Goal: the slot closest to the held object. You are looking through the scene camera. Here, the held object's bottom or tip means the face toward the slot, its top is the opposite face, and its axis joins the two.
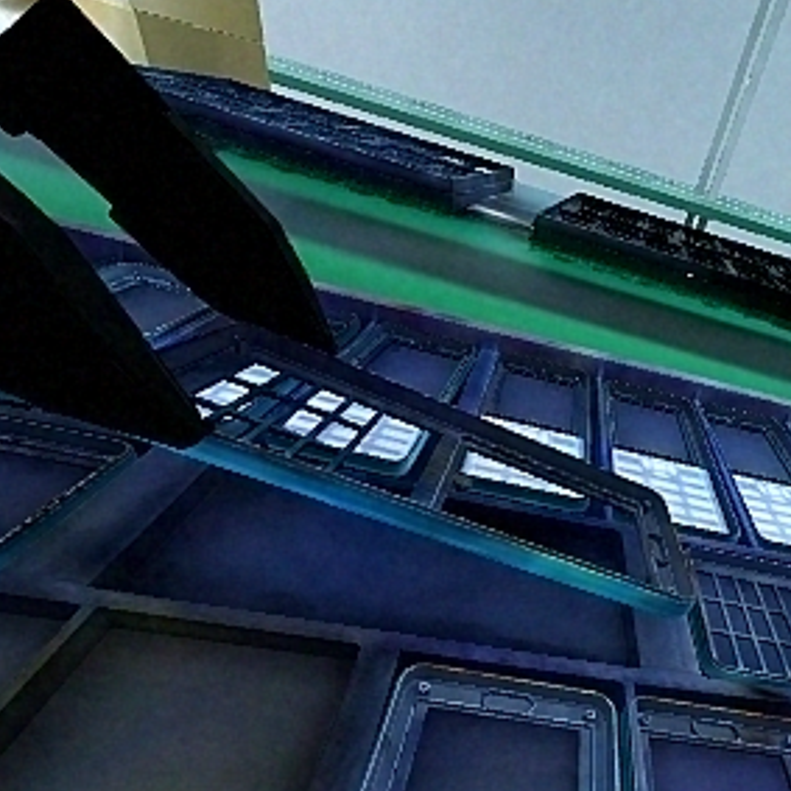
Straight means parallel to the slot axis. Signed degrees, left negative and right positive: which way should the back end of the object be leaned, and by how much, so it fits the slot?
-11.7°
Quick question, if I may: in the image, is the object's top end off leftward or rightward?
It is off 11.7° rightward.
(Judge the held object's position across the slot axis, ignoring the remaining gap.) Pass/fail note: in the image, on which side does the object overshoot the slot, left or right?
Right
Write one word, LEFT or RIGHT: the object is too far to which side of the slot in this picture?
RIGHT
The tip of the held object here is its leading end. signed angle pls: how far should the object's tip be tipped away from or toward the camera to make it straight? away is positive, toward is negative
+3.9°
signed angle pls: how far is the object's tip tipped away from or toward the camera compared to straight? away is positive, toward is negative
-3.9°
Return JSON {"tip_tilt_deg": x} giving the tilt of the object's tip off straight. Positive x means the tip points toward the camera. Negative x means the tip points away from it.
{"tip_tilt_deg": 3.9}
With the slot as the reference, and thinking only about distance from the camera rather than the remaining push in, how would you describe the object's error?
Closer to the camera than the target
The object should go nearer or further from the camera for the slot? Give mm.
Further, 4.3 mm.
